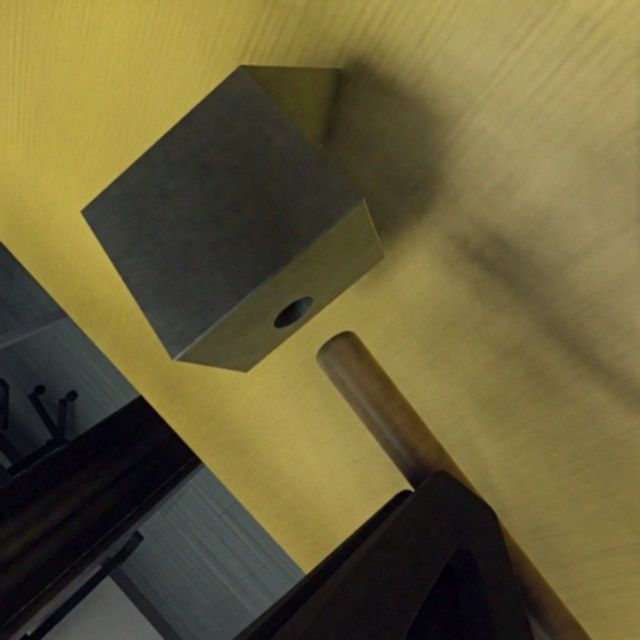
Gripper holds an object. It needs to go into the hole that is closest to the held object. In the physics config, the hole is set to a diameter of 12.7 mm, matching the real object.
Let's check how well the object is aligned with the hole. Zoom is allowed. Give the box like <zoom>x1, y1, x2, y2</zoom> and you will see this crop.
<zoom>230, 230, 520, 520</zoom>
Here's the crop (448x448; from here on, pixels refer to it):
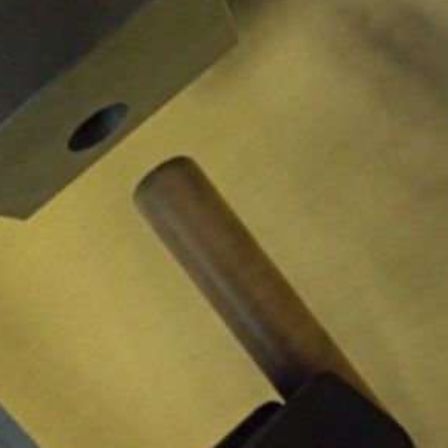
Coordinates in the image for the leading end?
[157, 174]
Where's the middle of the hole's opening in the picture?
[98, 127]
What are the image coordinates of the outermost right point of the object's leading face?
[186, 151]
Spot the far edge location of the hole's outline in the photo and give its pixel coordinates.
[106, 137]
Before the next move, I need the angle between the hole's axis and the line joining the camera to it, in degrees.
69°
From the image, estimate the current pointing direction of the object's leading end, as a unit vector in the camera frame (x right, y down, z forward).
[-0.59, -0.75, 0.31]
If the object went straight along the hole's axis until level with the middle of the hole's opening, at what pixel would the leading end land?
[104, 105]
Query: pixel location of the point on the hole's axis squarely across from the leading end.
[148, 193]
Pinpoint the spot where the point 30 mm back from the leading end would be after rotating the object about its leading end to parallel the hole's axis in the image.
[280, 331]
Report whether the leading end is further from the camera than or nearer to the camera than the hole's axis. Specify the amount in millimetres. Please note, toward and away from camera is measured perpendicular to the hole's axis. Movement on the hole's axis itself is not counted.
nearer, 6.5 mm
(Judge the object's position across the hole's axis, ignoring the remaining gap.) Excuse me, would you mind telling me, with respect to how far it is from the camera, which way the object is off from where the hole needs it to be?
Too near the camera
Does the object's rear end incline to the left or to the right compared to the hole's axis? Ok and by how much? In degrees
0°
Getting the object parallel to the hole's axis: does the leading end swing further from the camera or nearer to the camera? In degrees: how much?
0°
